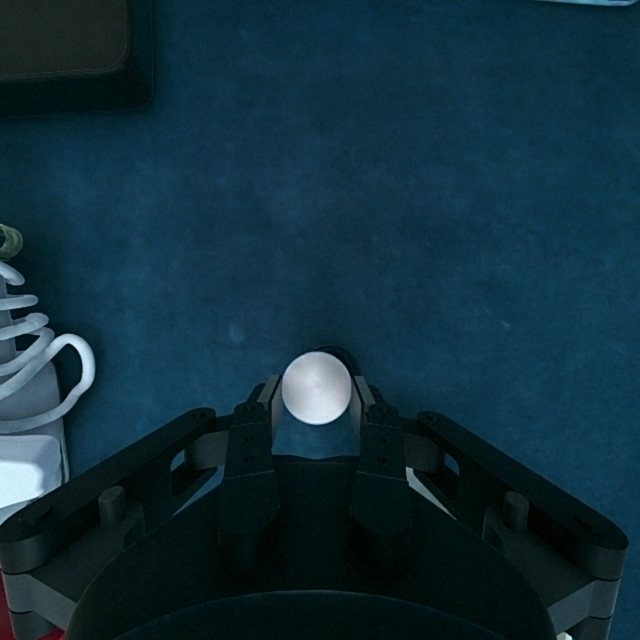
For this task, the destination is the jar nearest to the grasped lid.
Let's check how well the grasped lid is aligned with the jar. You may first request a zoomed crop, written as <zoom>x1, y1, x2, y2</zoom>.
<zoom>250, 320, 380, 450</zoom>
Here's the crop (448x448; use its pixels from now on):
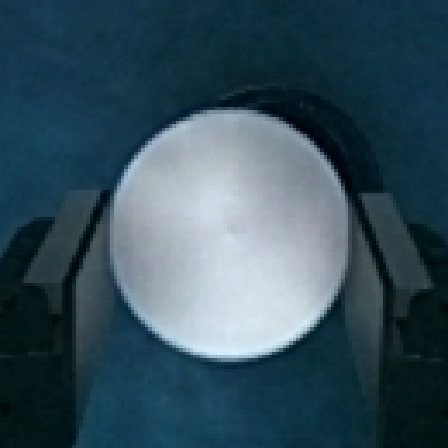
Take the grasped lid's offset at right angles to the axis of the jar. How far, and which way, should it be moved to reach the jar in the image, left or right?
8.3 mm right
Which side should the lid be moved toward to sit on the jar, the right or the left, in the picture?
right
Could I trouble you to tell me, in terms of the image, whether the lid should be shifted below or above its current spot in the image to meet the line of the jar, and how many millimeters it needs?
Above, 3.0 mm
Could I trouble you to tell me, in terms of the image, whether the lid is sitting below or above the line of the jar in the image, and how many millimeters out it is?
Below, 3.0 mm
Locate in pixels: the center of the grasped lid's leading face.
(230, 223)
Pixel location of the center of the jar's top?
(277, 203)
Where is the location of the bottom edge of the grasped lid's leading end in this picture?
(230, 341)
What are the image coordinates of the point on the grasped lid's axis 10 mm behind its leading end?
(230, 232)
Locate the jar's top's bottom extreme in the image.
(277, 307)
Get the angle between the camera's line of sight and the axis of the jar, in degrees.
7.9°
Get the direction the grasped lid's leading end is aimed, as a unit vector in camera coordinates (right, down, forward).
[-0.01, 0.09, 1.00]
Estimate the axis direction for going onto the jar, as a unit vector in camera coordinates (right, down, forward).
[0.00, 0.08, 1.00]
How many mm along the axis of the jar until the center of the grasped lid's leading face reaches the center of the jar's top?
Unclear when looking along the axis: probably 0 to 17 mm. A look from the side would help.
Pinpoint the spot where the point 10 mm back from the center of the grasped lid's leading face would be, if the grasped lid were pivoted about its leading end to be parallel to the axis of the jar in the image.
(229, 233)
